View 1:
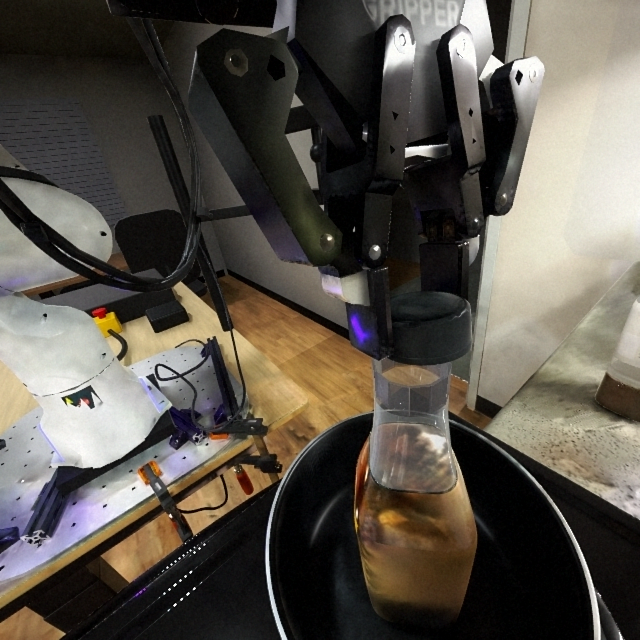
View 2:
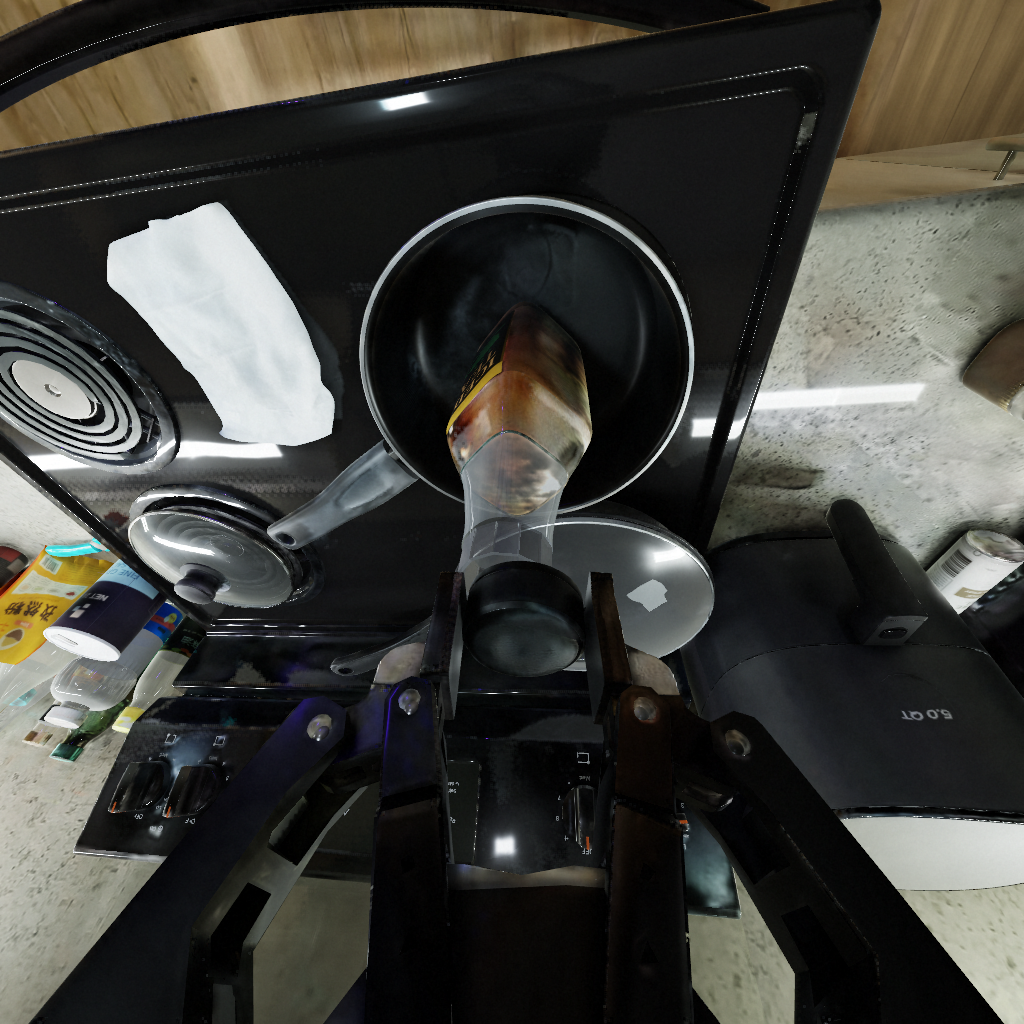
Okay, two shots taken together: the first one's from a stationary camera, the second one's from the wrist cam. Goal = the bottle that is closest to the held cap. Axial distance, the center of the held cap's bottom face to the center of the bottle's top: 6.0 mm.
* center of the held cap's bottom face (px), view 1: (422,343)
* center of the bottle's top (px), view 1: (409,361)
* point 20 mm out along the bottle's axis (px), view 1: (409,323)
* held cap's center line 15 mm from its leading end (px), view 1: (420,313)
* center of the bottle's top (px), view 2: (504,583)
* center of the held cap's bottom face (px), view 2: (525,598)
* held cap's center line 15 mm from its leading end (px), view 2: (524,634)
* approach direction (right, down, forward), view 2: [0.07, -0.69, 0.72]
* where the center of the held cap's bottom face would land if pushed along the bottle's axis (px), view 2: (526,584)
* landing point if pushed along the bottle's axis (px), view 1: (422,354)

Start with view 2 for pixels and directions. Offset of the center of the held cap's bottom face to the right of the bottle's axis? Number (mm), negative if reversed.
8.1

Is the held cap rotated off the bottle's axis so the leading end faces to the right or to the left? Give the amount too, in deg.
0°

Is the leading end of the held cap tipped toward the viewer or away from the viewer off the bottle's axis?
away

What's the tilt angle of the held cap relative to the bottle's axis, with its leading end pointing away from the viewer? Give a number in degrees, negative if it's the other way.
8

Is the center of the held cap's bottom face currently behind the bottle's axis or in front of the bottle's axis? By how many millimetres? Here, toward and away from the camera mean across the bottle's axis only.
in front, 0.4 mm

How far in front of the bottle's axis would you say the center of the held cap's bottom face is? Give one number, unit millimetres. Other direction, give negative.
0.4
